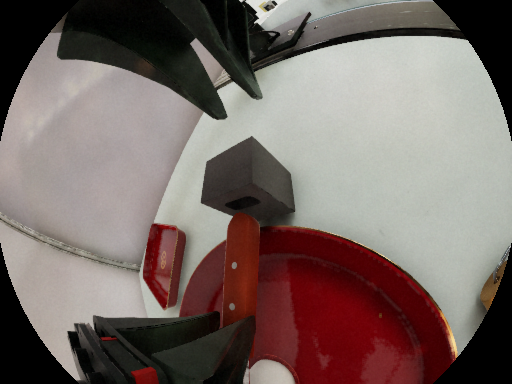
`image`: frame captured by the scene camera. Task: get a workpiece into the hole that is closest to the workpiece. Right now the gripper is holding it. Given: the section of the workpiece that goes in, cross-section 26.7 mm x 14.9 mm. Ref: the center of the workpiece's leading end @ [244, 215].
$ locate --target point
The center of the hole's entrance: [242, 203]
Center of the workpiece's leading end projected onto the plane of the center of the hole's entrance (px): [244, 207]
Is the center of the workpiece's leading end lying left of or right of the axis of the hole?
Right
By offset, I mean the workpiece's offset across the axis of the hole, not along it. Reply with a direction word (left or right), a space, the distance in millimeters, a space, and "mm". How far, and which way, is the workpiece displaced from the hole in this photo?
right 1.6 mm
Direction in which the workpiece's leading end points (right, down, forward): [0.03, -0.85, 0.53]
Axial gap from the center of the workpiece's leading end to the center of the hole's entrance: 7.5 mm
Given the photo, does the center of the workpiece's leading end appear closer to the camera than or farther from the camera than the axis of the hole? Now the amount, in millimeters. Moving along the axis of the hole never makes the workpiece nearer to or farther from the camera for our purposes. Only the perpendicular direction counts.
Farther, 8.0 mm
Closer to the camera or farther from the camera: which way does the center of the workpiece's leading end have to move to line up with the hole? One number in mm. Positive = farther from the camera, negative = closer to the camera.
-8.0
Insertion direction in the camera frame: [-0.02, -0.89, 0.46]
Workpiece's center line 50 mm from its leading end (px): [240, 276]
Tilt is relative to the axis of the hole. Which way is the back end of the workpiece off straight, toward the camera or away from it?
Toward the camera, by 4.1°.
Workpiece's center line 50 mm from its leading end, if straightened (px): [244, 276]
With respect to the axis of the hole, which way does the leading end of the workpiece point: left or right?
Right
